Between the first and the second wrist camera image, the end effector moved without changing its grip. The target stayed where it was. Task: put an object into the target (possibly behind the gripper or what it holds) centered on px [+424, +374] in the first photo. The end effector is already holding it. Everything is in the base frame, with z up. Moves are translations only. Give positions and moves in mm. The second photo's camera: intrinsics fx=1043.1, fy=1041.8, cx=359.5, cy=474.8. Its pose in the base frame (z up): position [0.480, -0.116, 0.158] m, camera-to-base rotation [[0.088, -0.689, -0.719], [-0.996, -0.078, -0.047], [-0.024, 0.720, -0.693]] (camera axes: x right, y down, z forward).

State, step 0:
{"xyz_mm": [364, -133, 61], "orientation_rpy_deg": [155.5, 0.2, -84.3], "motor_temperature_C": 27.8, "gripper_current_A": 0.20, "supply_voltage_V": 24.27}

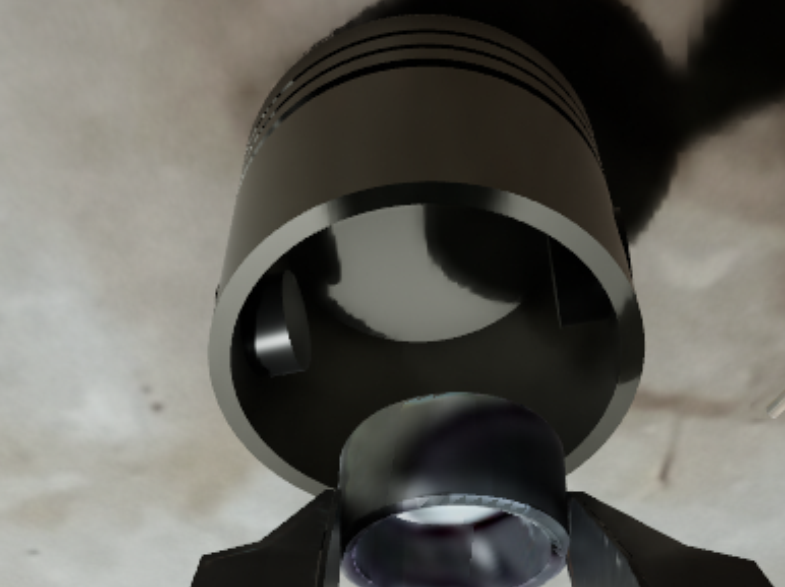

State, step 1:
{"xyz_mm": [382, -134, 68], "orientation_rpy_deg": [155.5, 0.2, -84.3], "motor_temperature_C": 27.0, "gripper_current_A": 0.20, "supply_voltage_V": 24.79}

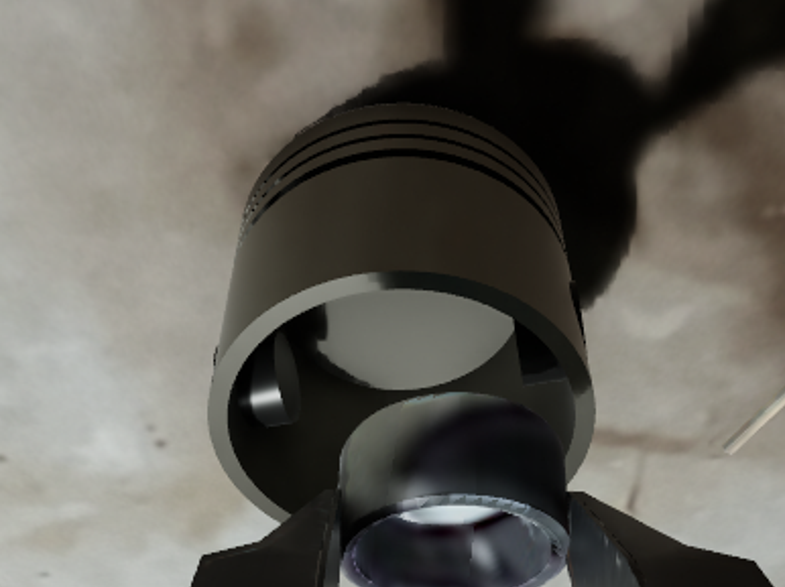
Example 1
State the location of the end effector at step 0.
[364, -133, 61]
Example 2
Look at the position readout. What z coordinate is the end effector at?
68
